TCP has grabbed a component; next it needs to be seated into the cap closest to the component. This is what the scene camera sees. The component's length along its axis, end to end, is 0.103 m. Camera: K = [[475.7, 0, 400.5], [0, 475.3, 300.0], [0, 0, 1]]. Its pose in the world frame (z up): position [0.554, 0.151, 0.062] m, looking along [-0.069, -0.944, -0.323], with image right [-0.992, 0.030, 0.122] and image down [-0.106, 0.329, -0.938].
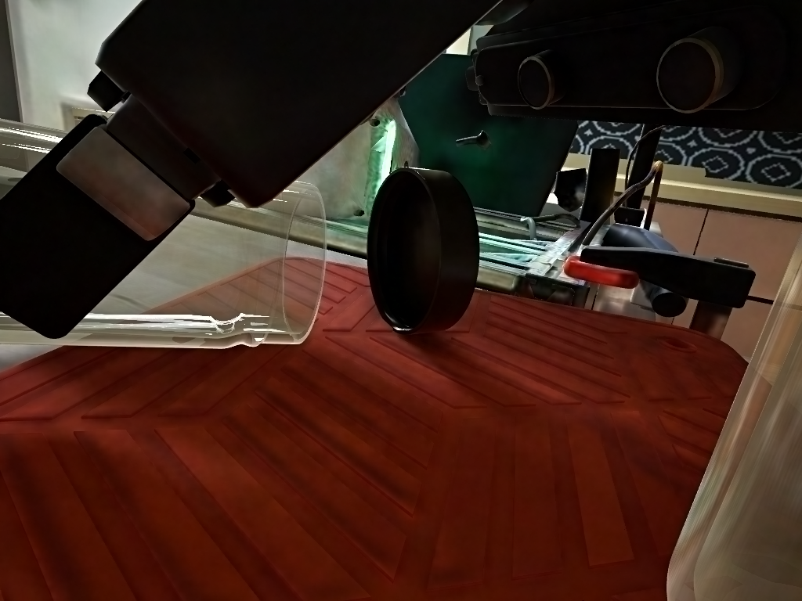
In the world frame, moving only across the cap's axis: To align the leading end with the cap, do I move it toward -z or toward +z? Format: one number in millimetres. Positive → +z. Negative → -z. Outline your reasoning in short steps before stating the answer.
Move toward the bottom of the picture ≈ -3.3 mm, along [-0.12, 0.24, -0.96]
Move away from the viewer ≈ -1.0 mm, along [0.39, -0.88, -0.27]
z: -3.3 × -0.96 + -1.0 × -0.27 = 3.4 mm
Answer: 3.4
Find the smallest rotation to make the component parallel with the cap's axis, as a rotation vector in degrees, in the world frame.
[-3, 6, 2]
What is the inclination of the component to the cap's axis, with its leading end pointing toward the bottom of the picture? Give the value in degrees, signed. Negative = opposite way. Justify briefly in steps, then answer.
Leading end at (301,264)
30 mm back along its center line: (184,252)
If it were straight, that would be at (184,266)
The difference has a component of 14.1 px toward the top of the picture
At about 3.99 px/mm, that's 14.1 / 3.99 = 3.5 mm
Its tail end leans asin(3.5 / 30) = 7° that way, so its leading end points toward the bottom of the picture
Answer: 7
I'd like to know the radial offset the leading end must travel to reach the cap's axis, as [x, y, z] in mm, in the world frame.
[0.0, 0.1, 3.4]
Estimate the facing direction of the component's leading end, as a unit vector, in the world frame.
[-0.92, -0.38, -0.10]
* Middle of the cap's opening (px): (398,252)
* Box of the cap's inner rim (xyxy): [367, 171, 439, 331]
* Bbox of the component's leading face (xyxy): [282, 184, 327, 343]
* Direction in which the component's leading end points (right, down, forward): [0.89, 0.07, 0.46]
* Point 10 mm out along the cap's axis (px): (368,252)
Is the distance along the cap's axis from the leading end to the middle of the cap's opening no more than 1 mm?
No
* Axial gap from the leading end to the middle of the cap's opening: 29.9 mm
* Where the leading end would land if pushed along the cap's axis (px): (397,263)
